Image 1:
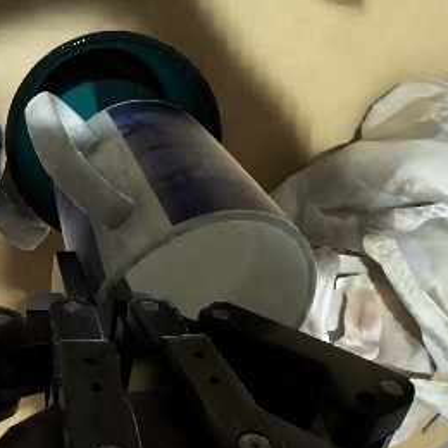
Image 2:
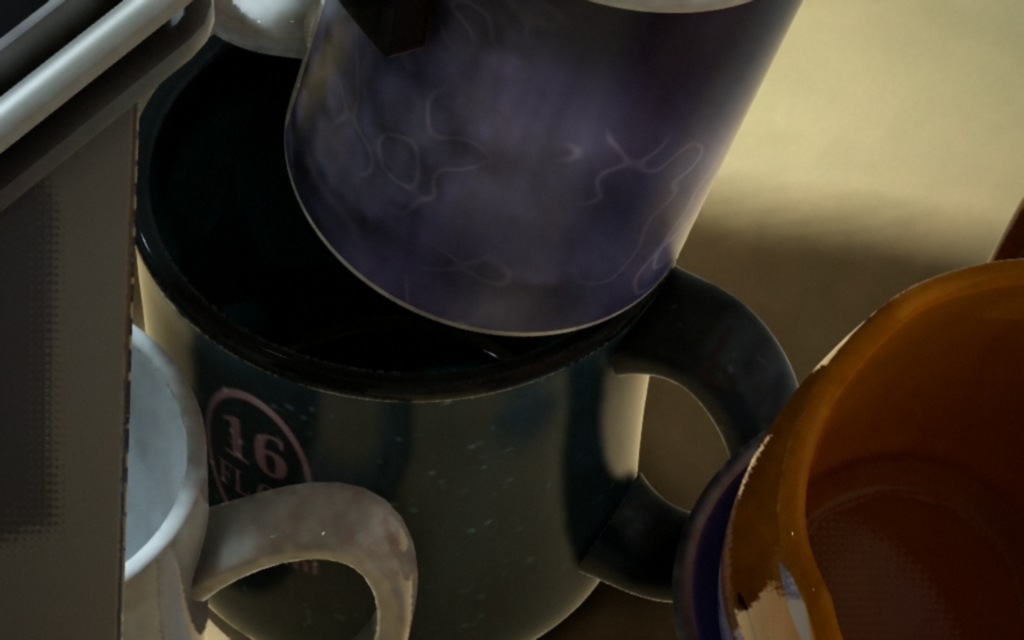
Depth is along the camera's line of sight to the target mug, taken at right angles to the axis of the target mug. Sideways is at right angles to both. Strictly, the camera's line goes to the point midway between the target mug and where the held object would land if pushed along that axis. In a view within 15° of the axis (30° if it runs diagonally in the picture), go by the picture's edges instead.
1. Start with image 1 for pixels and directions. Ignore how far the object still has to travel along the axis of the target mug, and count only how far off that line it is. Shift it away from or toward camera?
Toward
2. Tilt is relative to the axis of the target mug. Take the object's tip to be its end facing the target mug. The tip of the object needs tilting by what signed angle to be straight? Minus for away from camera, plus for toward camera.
-12.3°
